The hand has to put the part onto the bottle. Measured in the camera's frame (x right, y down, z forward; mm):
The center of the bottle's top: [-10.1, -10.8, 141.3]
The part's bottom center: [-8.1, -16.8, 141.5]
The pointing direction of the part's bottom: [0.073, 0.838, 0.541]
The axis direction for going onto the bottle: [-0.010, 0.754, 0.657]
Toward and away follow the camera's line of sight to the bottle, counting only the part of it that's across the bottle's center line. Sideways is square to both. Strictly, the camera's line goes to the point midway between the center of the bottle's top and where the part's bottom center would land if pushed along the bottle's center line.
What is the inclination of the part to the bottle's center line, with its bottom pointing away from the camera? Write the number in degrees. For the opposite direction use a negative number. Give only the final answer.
-8.5
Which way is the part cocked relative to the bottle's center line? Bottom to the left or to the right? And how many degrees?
right, 4.1°
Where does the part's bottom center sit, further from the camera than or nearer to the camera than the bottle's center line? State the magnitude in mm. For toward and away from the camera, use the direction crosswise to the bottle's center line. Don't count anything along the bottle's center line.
further, 4.0 mm
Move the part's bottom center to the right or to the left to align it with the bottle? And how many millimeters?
left, 2.2 mm
